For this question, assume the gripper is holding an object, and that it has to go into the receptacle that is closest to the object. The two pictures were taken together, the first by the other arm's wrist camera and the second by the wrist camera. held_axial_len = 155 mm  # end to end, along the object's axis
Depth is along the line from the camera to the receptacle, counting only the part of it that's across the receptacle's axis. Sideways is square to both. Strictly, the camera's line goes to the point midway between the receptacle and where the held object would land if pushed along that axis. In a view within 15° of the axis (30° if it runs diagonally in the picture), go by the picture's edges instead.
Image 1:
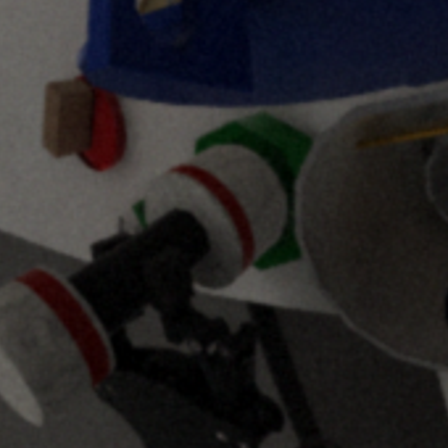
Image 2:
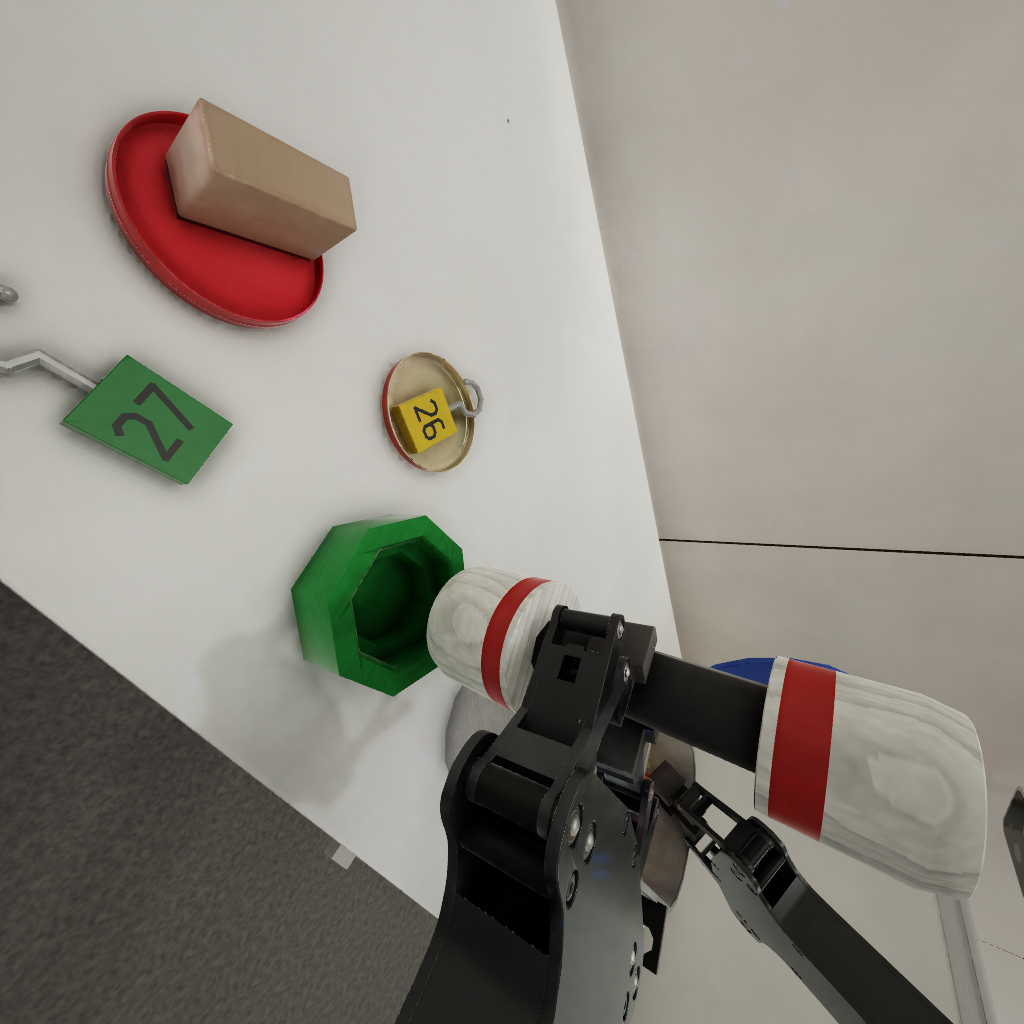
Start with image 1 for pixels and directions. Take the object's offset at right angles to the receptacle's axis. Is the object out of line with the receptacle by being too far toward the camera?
Yes
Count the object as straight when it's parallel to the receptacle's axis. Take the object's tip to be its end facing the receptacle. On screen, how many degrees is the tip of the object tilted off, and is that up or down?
6°, up
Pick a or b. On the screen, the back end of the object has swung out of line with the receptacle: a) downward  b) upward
a
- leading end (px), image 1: (245, 192)
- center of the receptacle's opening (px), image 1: (245, 198)
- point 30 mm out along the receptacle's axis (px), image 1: (210, 216)
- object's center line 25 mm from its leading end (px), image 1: (216, 214)
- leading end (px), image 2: (467, 618)
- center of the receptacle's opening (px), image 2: (410, 602)
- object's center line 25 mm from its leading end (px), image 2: (508, 633)
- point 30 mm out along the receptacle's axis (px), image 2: (458, 612)
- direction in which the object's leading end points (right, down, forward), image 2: [-0.77, -0.09, 0.63]
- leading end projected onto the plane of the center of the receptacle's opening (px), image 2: (439, 612)
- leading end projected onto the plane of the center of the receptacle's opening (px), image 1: (267, 182)
